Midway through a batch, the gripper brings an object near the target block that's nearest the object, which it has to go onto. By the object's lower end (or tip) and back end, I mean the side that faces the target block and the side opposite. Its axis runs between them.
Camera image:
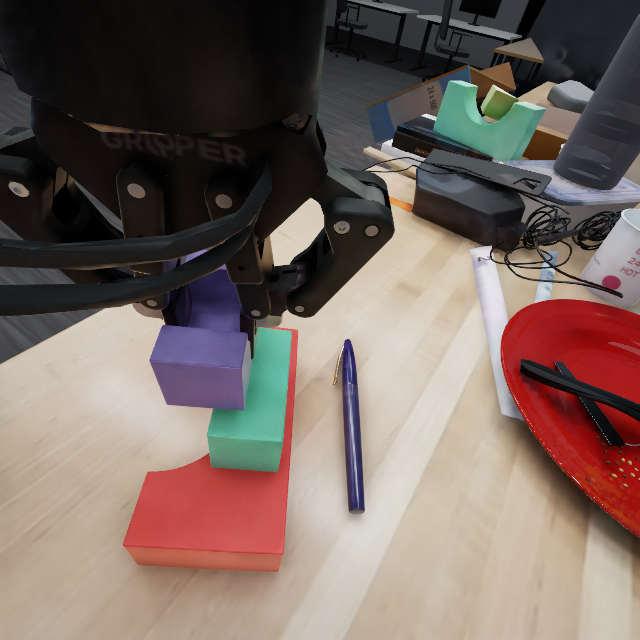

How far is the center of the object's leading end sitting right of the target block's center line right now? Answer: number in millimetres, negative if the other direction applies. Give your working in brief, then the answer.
Lower end at (220, 345), target block at (255, 375)
Gap along the axis ≈ 9.2 mm
Pushed straight on, it lands at (220, 356)
Its miss has a component of 34.1 px left
Scale that way ≈ 1.83 px/mm
Offset = 34.1 / 1.83 = 18.6 mm
=> -18.6
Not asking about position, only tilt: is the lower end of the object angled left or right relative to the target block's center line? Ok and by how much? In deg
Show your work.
Lower end at (220, 345)
30 mm back along its center line: (216, 309)
If it were straight, that would be at (217, 305)
The difference has a component of 0.9 px left
At about 2.11 px/mm, that's 0.9 / 2.11 = 0.4 mm
Its back end leans asin(0.4 / 30) = 1° that way, so its lower end points right
=> Right, 1 degree
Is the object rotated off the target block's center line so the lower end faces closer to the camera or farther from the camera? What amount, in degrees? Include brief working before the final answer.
If it were straight, the object would be seen about 41° from end-on
It's seen about 36° from end-on
Its back end leans 41 - 36 = 5° closer to the camera, so its lower end points farther from the camera
=> Farther, 5 degrees
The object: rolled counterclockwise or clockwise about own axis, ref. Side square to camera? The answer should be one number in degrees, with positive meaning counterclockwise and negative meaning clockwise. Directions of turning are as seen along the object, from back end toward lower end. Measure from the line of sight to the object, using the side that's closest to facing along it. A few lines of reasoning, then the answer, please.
Across its lower end, its midline runs from (185, 342) to (254, 348)
Square to the camera, that would run from (184, 349) to (254, 341)
So it's rolled about 15° clockwise
=> -15
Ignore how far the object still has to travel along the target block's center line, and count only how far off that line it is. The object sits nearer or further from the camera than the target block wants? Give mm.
Further, 14.6 mm.
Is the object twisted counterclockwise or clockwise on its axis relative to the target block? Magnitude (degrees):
0 degrees
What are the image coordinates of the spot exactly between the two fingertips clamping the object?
(218, 341)
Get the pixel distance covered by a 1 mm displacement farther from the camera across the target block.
1.5
